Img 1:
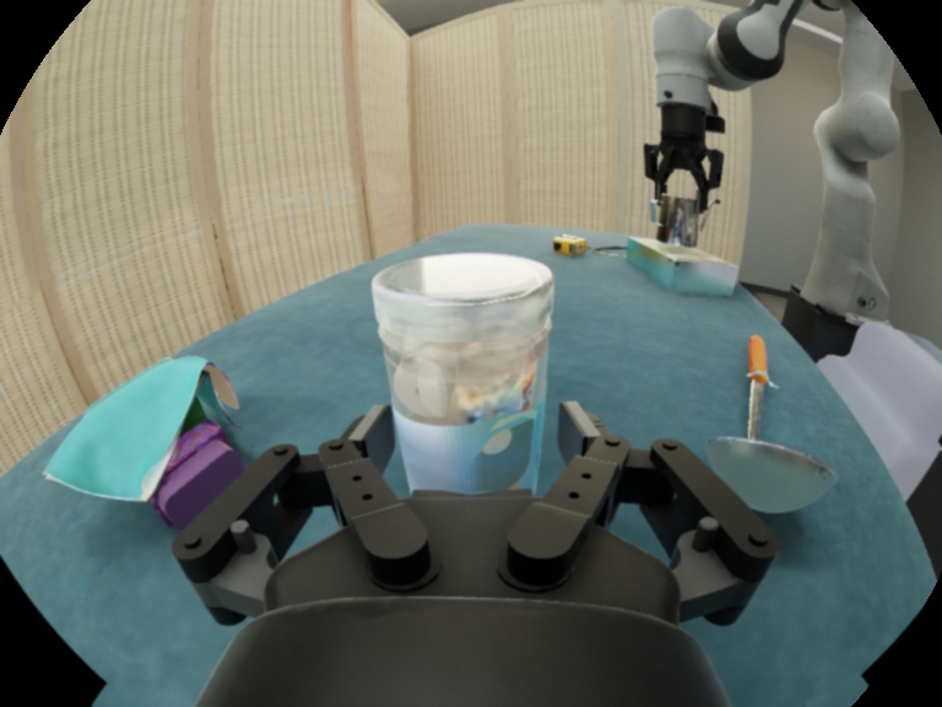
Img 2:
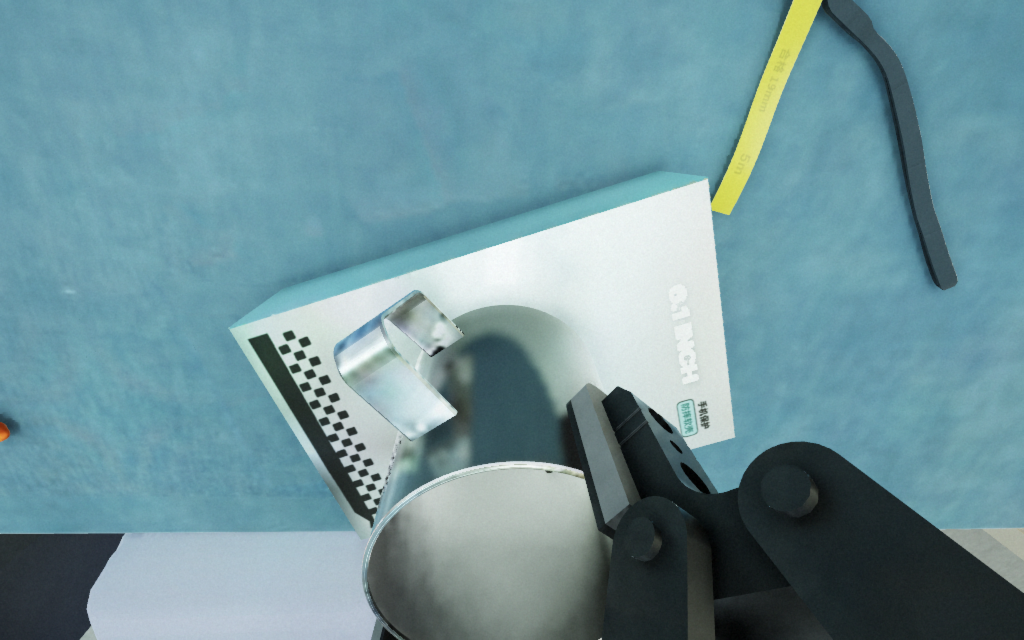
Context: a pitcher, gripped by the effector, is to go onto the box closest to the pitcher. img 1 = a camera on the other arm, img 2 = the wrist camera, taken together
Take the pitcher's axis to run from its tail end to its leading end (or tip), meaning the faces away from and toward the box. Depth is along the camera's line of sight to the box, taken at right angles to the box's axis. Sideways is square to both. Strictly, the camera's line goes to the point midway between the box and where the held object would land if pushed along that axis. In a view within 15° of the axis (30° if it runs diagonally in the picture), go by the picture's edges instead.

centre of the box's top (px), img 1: (679, 249)
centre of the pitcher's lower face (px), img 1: (676, 243)
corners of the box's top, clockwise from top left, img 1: (627, 236), (682, 241), (738, 267), (675, 260)
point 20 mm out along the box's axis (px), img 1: (680, 237)
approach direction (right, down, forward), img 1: [0.03, 0.89, 0.46]
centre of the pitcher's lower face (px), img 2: (505, 387)
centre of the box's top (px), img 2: (506, 388)
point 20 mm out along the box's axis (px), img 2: (509, 417)
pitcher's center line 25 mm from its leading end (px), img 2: (507, 427)
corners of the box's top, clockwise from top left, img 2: (224, 328), (709, 175), (737, 438), (360, 541)
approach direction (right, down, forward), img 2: [-0.06, -0.38, 0.92]
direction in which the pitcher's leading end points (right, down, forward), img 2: [-0.04, -0.39, 0.92]
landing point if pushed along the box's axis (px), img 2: (504, 374)
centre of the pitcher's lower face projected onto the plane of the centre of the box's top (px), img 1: (675, 249)

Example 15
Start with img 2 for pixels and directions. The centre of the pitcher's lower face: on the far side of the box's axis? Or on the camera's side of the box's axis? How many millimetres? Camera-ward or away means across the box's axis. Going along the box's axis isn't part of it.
7 mm to the camera's side
